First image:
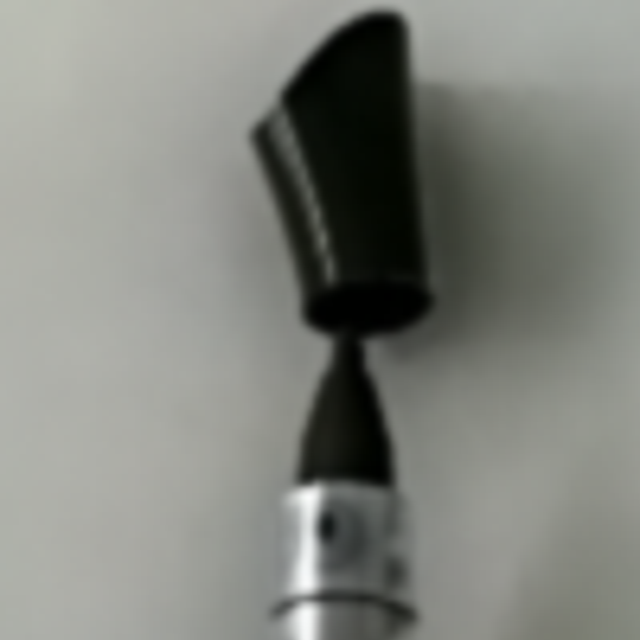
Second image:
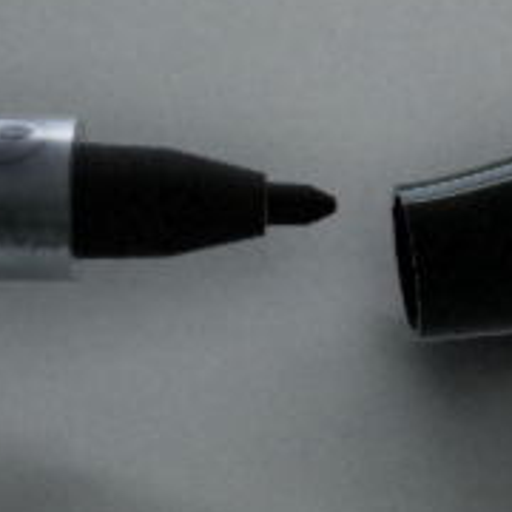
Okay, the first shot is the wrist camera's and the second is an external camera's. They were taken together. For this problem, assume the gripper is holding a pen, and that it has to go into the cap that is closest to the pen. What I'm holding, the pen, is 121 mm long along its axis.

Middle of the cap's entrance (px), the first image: [368, 307]
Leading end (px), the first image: [347, 328]
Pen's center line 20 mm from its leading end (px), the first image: [345, 485]
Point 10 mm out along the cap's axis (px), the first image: [378, 383]
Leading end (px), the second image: [337, 205]
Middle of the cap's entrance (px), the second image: [405, 263]
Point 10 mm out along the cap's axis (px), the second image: [305, 276]
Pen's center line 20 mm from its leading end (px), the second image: [121, 201]
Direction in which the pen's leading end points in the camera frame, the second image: [0.99, 0.01, 0.15]
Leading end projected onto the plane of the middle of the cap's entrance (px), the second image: [401, 197]
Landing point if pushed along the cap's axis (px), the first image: [341, 280]
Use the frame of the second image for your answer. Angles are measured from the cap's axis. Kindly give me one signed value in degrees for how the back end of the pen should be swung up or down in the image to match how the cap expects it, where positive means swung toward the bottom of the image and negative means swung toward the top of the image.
+8°
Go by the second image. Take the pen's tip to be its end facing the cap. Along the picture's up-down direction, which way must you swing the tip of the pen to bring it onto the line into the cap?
Upward
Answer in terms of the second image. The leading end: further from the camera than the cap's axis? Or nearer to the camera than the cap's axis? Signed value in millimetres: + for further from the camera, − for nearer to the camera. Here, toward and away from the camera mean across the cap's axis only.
-4
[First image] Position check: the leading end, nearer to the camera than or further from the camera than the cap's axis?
Nearer
